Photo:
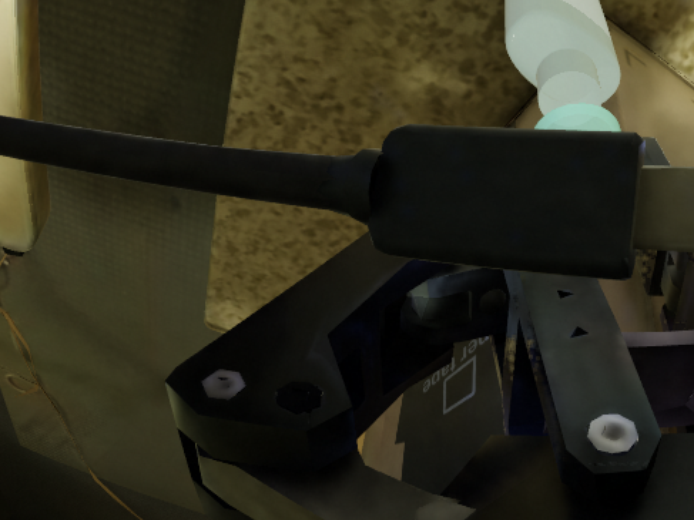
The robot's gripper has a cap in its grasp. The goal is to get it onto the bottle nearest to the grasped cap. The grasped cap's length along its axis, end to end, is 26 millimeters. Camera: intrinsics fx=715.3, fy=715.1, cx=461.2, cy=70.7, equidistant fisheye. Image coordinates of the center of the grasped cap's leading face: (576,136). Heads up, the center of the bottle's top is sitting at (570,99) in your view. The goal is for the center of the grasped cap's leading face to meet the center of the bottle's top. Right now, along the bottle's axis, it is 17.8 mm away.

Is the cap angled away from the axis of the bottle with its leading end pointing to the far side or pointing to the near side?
near side
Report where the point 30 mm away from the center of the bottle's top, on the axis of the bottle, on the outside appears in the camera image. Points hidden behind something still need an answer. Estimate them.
(580,164)
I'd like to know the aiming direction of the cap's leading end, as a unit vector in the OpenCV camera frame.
[0.01, -0.61, 0.80]
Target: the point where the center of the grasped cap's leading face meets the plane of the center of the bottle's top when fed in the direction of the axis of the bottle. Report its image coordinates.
(570,100)
